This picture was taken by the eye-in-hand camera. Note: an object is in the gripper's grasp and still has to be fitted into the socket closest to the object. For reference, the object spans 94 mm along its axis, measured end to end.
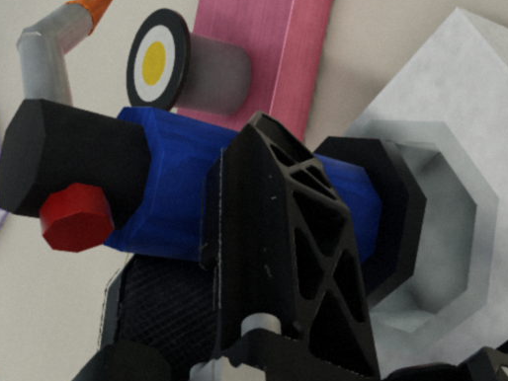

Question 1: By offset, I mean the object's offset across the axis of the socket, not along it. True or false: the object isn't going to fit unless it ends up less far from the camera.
True

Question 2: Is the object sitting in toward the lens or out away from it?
out

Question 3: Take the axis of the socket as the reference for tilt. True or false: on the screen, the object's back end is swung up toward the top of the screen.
True

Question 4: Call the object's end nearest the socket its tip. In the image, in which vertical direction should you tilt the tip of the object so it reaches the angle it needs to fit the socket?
Up

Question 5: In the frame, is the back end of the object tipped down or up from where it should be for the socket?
up

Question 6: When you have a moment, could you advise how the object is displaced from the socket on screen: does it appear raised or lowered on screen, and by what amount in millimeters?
Raised, 1.4 mm

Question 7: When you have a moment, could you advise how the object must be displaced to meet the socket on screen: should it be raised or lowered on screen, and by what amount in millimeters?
Lowered, 1.4 mm

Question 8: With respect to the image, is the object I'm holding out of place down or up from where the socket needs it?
up
